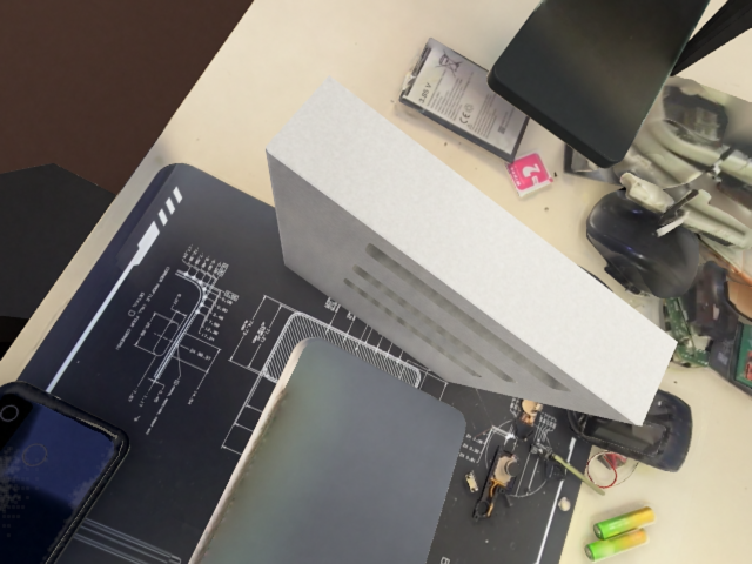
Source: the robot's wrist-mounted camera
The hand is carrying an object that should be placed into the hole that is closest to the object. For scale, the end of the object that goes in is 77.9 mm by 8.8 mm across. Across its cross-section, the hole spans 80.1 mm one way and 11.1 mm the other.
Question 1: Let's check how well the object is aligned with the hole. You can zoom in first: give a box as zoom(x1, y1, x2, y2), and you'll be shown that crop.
zoom(140, 104, 600, 564)
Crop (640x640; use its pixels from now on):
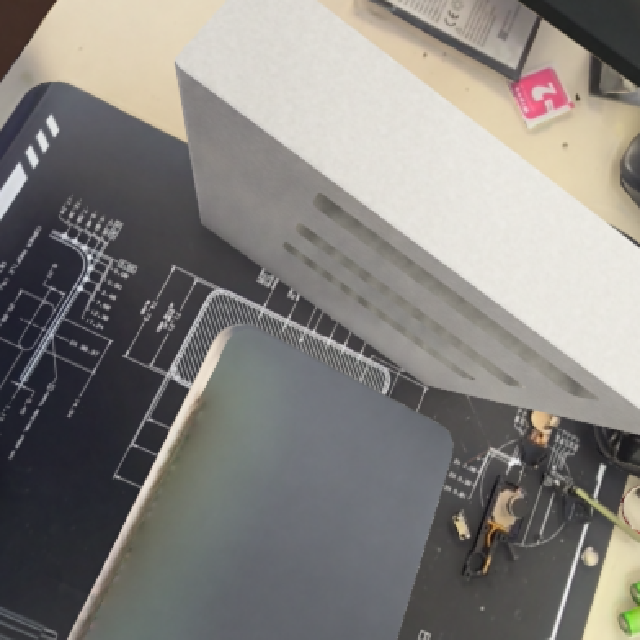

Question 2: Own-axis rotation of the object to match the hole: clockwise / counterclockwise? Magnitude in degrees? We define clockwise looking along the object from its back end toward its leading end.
counterclockwise, 15 deg

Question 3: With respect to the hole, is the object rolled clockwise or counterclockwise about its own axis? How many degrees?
clockwise, 15 deg

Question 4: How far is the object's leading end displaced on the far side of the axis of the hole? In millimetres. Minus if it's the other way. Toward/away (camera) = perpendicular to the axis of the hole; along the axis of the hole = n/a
-1.6

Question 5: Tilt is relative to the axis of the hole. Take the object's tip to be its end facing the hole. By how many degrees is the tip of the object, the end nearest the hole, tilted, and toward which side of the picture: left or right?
11° to the left

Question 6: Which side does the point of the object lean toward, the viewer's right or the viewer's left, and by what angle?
The viewer's left, 11°

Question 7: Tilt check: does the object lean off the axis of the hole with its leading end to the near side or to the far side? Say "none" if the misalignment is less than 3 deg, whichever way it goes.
far side

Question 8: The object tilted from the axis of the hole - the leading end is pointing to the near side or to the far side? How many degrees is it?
far side, 4 deg
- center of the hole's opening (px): [408, 307]
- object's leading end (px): [351, 378]
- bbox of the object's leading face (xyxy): [238, 319, 451, 429]
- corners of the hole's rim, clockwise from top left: [298, 221], [527, 388], [506, 385], [293, 229]
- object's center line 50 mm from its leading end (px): [275, 573]
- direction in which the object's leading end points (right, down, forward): [0.38, -0.85, 0.35]
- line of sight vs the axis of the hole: 76 deg
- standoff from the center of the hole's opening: 26.0 mm
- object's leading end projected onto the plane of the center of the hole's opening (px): [400, 301]
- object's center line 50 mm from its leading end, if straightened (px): [242, 548]
